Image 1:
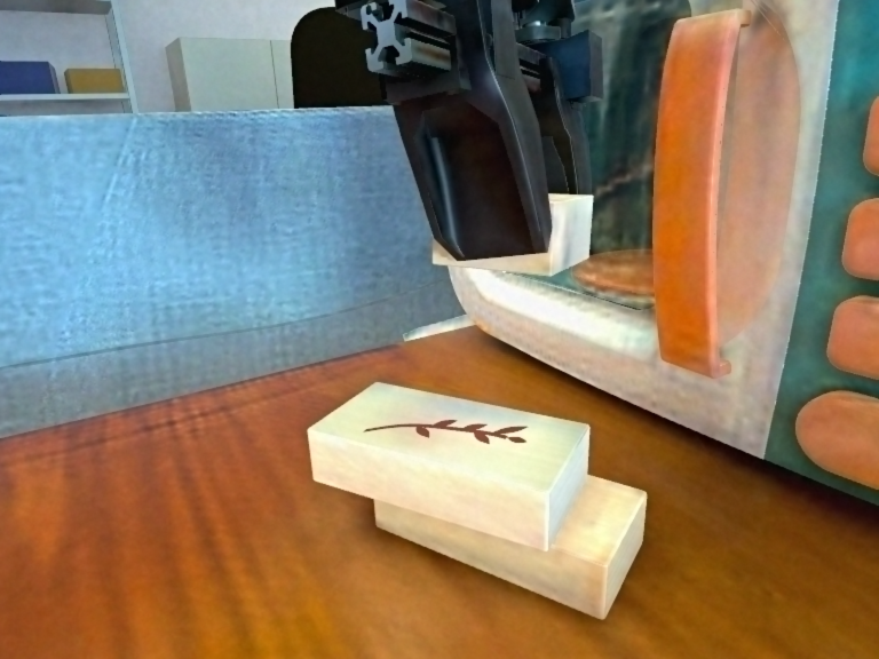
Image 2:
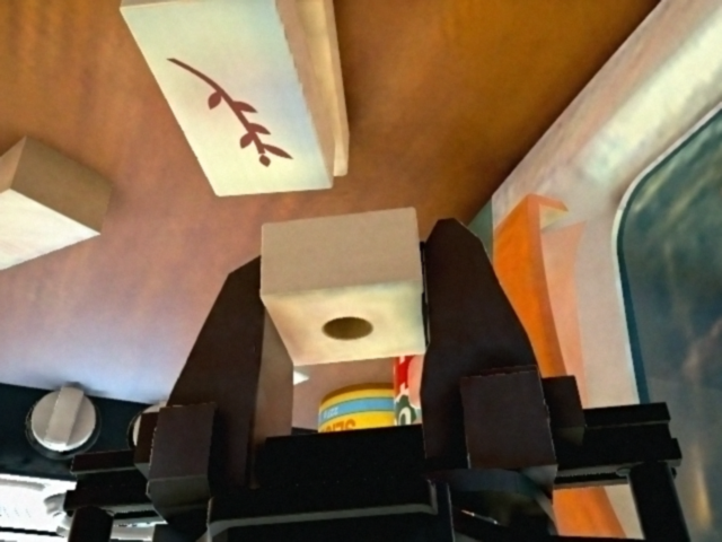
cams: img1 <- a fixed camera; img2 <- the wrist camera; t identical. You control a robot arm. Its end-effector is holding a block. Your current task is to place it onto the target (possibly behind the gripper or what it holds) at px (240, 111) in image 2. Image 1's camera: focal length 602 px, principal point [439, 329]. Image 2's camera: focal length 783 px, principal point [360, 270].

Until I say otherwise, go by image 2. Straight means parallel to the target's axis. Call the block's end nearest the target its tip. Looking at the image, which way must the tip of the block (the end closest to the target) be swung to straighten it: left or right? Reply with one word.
right

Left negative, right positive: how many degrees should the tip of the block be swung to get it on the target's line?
4°

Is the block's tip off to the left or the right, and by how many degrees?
The left, 4°

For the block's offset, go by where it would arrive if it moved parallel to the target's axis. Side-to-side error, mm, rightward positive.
26 mm

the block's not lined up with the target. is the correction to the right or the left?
to the left

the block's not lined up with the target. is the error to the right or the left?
to the right

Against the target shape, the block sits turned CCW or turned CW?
CW
